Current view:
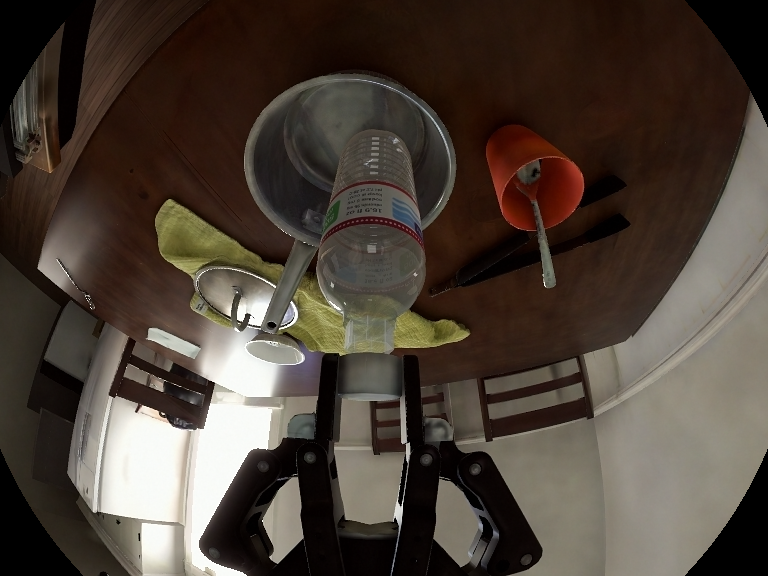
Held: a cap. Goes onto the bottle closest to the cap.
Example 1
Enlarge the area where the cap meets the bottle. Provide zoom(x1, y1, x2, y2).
zoom(330, 290, 440, 400)
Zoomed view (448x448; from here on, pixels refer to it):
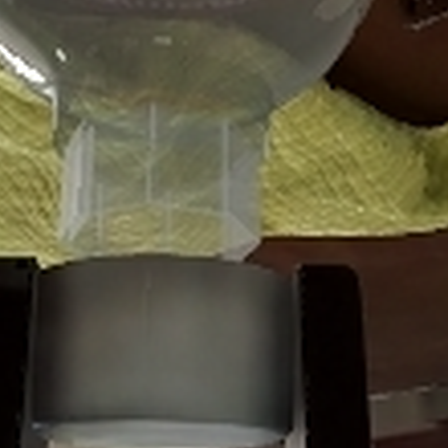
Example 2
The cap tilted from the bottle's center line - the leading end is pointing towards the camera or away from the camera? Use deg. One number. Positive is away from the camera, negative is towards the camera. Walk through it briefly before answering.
If it were straight, the cap would be seen about 69° from end-on
It's seen about 75° from end-on
Its tail end leans 75 - 69 = 6° away from the camera, so its leading end points towards the camera
Final answer: -6
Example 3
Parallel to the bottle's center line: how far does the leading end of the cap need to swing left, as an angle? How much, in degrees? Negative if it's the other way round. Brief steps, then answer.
Leading end at (159, 290)
10 mm back along its center line: (158, 378)
If it were straight, that would be at (158, 375)
The difference has a component of 0.7 px right
At about 9.26 px/mm, that's 0.7 / 9.26 = 0.1 mm
Its tail end leans asin(0.1 / 10) = 1° that way, so its leading end points left
Final answer: -1
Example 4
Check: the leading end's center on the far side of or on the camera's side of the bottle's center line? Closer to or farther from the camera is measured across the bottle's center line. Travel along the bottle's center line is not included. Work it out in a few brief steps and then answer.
Leading end at (159, 290), bottle at (158, 243)
Gap along the axis ≈ 9.6 mm
Pushed straight on, it lands at (161, 212)
Its miss has a component of 30.9 px towards the camera
Scale that way ≈ 3.41 px/mm
Offset = 30.9 / 3.41 = 9.1 mm
Final answer: Camera's side
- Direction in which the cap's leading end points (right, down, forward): [0.00, -0.87, 0.49]
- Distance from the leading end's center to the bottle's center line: 9.1 mm
